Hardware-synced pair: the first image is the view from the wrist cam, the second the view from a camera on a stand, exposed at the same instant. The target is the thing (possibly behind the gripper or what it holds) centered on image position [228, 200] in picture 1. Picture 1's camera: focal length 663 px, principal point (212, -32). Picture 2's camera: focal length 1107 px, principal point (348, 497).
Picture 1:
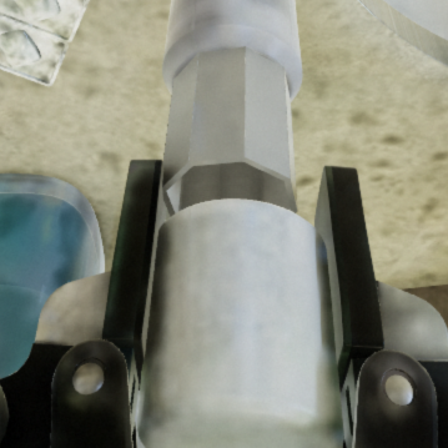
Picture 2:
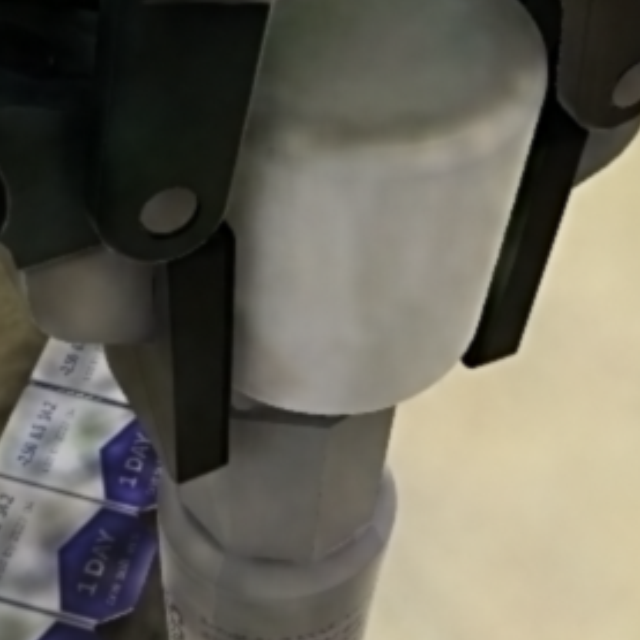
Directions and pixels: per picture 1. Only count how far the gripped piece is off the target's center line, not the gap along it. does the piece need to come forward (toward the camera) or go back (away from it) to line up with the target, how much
forward, 3.5 mm
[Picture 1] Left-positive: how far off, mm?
-2.6 mm
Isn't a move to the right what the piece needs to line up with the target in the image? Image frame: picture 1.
No
